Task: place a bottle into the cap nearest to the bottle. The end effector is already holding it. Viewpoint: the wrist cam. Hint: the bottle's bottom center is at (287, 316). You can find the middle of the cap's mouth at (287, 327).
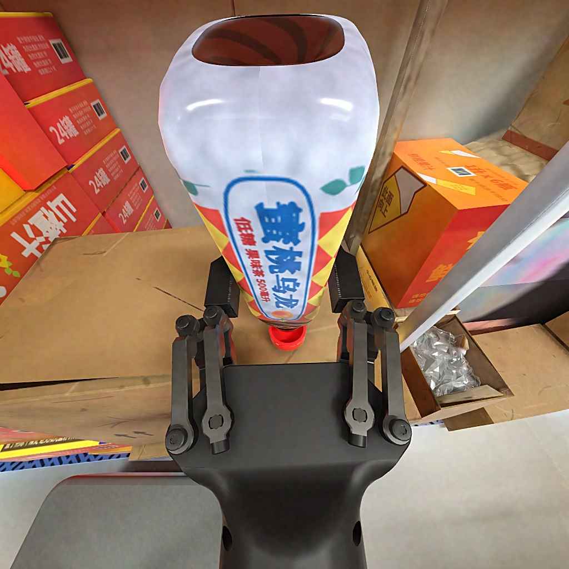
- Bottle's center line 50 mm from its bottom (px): (286, 296)
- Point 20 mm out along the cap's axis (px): (287, 318)
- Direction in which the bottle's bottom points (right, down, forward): [0.03, 0.47, 0.88]
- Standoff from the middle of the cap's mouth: 0.0085 m
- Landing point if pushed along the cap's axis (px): (287, 320)

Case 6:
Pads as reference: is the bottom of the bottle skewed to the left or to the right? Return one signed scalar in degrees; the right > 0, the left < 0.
0.9

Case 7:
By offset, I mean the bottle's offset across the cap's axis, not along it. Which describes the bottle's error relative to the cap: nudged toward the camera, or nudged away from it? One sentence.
It's nudged away from the camera.

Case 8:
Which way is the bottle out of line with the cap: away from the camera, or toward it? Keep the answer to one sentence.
It is out of line away from the camera.

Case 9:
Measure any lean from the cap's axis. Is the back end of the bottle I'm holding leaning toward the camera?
Yes.

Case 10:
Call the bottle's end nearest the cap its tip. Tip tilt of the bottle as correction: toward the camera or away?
As correction, the tip should be tilted 10.3° toward the camera.

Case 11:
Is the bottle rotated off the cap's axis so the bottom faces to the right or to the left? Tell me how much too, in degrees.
Right, 0.6 degrees
